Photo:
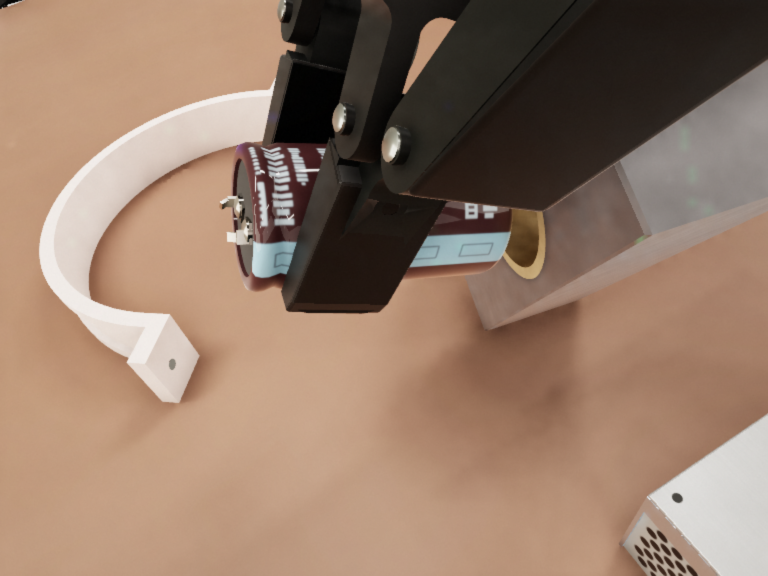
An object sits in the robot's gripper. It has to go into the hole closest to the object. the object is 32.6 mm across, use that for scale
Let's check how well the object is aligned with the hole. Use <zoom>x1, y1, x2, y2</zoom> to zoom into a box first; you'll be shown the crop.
<zoom>190, 0, 630, 440</zoom>
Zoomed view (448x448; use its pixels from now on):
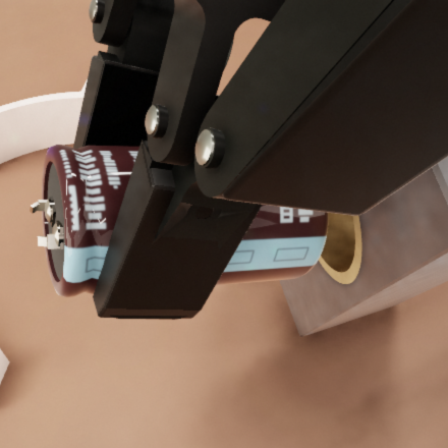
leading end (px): (293, 215)
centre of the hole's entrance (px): (320, 201)
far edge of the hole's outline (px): (299, 208)
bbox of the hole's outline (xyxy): [291, 128, 355, 272]
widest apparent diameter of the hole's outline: 149 px
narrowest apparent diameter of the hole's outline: 50 px
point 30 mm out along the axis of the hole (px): (211, 236)
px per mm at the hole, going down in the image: 3.9
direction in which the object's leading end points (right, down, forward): [0.92, -0.08, 0.39]
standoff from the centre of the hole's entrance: 8.4 mm
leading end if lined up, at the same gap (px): (290, 211)
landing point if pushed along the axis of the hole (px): (323, 205)
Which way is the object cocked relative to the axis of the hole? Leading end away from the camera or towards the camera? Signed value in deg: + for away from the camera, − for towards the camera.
18
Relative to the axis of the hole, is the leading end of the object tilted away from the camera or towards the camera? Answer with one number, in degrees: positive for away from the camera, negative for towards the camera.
18
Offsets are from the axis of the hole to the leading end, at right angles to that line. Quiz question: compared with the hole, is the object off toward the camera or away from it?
Toward it
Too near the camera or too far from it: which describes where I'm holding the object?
Too near the camera.
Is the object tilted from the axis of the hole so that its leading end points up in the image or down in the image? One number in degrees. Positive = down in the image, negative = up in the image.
14
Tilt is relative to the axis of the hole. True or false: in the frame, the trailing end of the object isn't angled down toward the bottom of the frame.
True
